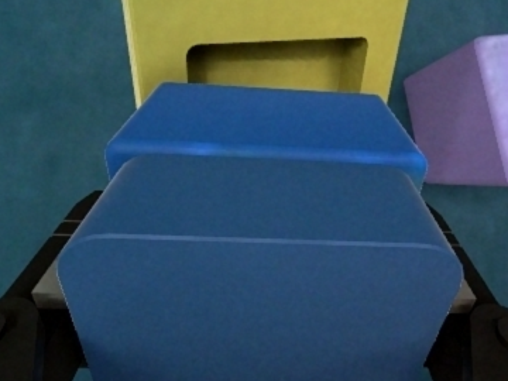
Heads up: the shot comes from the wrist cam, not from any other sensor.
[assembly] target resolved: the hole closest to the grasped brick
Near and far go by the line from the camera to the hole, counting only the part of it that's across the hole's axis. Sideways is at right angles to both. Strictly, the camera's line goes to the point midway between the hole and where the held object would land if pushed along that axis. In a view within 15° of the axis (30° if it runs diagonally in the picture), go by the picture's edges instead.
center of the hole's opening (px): (283, 132)
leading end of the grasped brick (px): (266, 181)
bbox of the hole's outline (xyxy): [185, 36, 369, 228]
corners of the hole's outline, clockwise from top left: (185, 44), (369, 36), (344, 185), (196, 228)
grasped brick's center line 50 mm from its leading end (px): (261, 349)
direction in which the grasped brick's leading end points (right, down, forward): [-0.03, -0.45, 0.89]
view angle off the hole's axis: 39.0°
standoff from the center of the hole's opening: 14.9 mm
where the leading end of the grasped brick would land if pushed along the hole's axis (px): (249, 158)
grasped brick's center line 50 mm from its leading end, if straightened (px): (372, 318)

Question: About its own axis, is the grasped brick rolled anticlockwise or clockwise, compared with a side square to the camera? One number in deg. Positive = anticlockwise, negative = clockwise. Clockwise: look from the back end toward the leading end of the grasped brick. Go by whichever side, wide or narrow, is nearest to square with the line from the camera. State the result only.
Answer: -1.6

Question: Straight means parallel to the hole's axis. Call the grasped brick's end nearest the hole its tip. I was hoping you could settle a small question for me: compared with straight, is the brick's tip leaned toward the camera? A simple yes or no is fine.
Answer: No

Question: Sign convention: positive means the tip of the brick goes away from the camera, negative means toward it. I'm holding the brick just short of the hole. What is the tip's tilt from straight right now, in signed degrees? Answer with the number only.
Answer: 15.1

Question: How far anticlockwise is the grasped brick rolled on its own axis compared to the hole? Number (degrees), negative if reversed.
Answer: -0.2

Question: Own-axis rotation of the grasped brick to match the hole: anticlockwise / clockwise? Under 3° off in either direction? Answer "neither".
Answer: neither

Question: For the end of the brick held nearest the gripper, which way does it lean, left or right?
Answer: left

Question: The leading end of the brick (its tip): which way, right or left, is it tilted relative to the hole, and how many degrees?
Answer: Right, 21.3°
